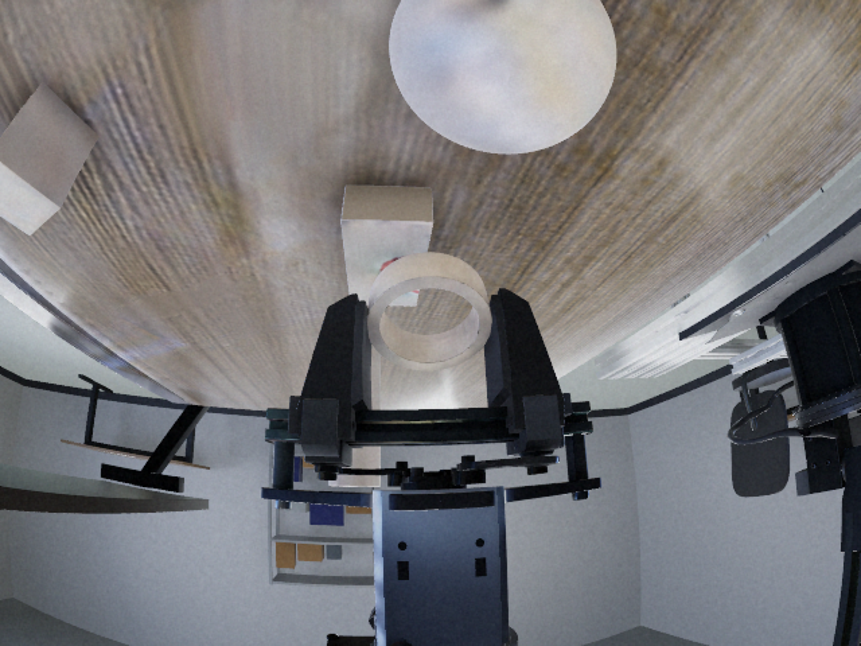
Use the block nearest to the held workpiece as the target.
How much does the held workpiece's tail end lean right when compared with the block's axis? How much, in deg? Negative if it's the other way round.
0
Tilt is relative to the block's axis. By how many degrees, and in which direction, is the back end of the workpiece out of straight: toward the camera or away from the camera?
25°, toward the camera
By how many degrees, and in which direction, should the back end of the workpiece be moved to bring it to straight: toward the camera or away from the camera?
25°, away from the camera
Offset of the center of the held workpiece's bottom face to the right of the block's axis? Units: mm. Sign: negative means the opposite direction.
16
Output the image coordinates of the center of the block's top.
[384, 270]
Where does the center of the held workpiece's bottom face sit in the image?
[428, 301]
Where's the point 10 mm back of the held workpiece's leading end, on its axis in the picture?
[429, 319]
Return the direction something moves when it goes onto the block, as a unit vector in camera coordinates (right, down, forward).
[-0.03, -0.92, 0.40]
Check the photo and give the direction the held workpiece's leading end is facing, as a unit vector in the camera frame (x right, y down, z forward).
[-0.04, -0.66, 0.75]
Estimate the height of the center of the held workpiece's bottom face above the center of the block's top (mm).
13 mm
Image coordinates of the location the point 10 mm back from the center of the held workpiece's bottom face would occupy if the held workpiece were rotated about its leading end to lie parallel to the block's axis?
[428, 327]
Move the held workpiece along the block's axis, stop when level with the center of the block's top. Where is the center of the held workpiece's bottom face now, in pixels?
[427, 269]
